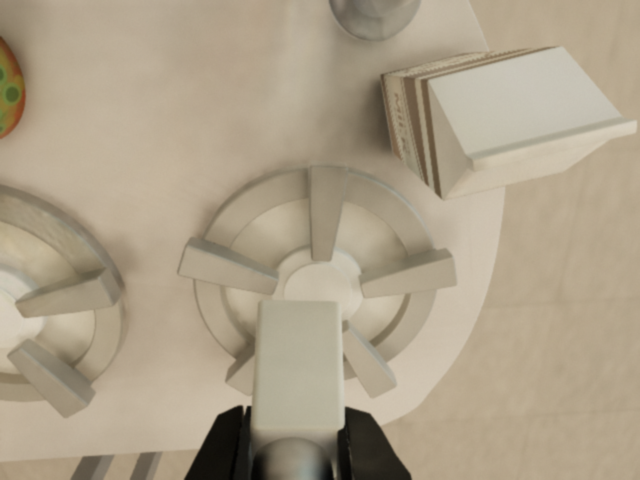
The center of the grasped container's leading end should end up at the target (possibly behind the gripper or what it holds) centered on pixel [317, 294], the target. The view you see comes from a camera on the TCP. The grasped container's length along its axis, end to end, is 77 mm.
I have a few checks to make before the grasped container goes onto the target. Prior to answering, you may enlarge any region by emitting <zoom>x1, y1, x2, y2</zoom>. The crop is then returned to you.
<zoom>110, 130, 440, 460</zoom>
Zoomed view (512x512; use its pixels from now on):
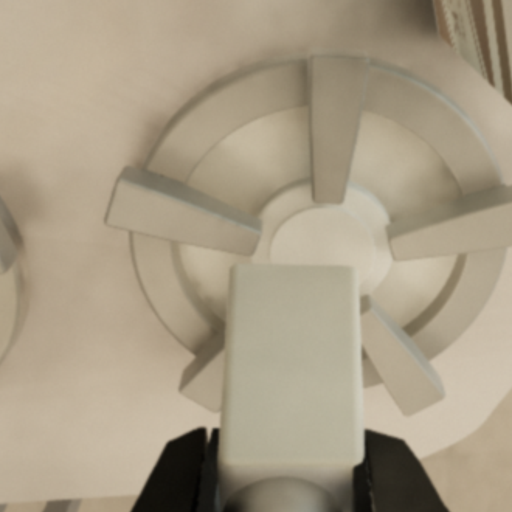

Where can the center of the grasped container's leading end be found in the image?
(292, 310)

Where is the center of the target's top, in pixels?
(322, 255)

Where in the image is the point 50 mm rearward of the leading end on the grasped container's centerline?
(290, 477)

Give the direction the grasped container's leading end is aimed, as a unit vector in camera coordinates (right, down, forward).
[-0.03, -0.54, 0.84]

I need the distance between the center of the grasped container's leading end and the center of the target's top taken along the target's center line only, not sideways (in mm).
35.4 mm

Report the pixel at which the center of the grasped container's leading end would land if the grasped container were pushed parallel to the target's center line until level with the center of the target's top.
(292, 247)

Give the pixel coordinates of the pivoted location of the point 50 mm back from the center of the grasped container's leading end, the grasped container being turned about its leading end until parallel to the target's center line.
(291, 451)

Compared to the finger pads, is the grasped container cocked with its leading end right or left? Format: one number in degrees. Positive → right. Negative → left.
0

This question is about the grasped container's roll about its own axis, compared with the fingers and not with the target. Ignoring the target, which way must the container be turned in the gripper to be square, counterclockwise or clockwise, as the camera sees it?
It must be turned counterclockwise in the gripper.

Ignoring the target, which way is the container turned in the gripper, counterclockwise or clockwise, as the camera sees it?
It's turned clockwise in the gripper.

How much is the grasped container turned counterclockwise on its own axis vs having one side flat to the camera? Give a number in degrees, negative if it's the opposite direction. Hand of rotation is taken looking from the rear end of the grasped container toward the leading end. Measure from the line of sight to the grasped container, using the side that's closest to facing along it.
-1

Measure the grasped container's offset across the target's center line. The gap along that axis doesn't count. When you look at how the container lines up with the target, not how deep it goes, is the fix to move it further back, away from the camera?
Yes

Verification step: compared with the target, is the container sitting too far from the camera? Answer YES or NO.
NO

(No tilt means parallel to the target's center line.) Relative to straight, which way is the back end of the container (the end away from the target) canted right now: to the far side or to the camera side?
Far side

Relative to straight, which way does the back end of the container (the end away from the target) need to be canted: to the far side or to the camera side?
Camera side
